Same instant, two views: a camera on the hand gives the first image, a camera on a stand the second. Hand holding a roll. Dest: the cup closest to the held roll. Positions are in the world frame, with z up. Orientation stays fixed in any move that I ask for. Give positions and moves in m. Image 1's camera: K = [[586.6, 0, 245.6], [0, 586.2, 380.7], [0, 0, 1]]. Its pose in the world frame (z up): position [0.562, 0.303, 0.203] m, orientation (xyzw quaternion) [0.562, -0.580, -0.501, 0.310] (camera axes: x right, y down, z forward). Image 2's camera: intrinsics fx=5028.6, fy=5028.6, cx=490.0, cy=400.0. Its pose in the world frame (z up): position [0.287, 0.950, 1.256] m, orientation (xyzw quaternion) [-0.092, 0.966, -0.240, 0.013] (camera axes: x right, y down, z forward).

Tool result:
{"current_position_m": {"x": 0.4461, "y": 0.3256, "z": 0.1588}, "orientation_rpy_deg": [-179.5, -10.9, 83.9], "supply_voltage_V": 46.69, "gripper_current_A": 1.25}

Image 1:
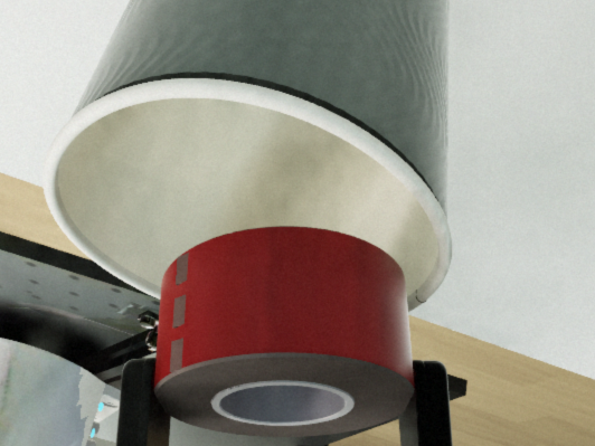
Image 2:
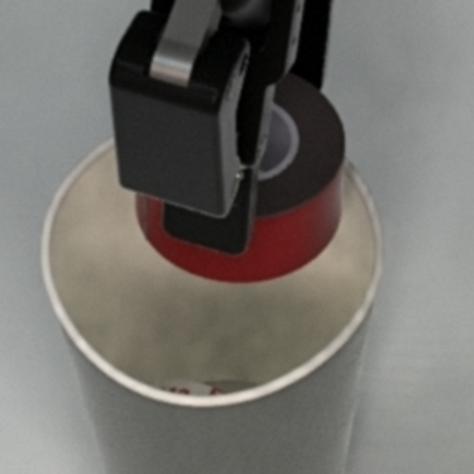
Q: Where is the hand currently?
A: {"x": 0.4461, "y": 0.3256, "z": 0.1588}
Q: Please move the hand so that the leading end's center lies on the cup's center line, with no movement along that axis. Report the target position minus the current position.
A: {"x": 0.0048, "y": 0.0098, "z": 0.0000}
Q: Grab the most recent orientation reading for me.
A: [-179.5, -10.9, 83.9]
